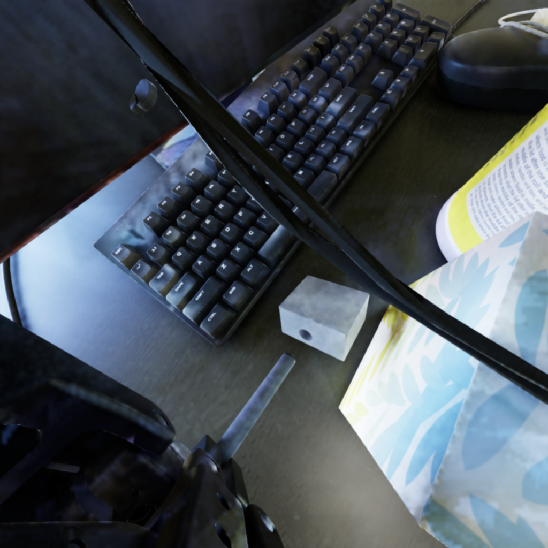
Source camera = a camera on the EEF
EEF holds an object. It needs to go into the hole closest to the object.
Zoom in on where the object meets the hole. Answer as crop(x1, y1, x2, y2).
crop(240, 320, 340, 420)
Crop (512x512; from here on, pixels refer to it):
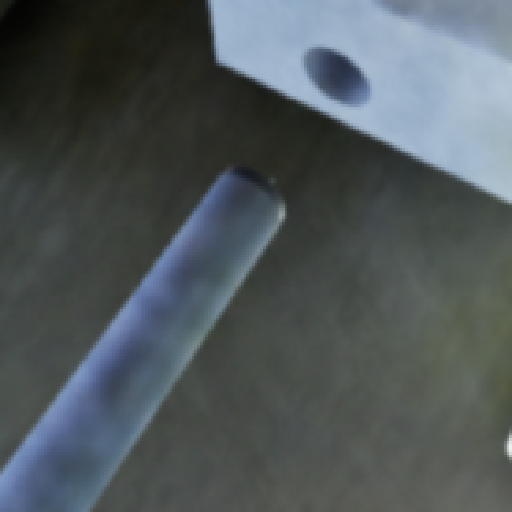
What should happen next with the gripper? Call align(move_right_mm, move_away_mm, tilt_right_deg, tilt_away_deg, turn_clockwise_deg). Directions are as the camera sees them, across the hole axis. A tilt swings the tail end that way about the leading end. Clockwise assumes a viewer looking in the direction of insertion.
align(-0.1, 5.1, 0, 4, 0)
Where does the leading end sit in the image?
[264, 179]
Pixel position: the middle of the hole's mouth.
[336, 77]
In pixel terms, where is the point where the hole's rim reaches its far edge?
[324, 94]
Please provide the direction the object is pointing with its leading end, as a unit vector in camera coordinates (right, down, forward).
[0.55, -0.48, 0.68]
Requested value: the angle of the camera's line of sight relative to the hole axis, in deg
57 degrees
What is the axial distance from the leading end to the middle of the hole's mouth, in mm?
20.8 mm
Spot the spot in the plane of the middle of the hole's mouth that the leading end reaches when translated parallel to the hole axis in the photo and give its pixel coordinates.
[350, 59]
